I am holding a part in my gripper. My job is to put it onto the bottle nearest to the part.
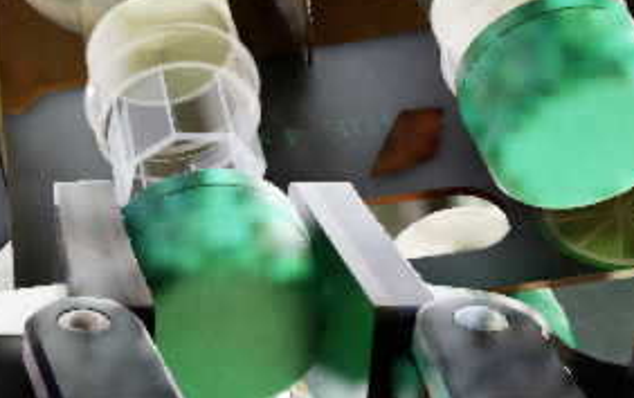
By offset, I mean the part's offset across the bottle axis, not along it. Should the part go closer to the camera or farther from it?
Farther
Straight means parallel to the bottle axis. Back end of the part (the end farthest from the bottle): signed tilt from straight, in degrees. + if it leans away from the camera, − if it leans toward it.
-7.6°
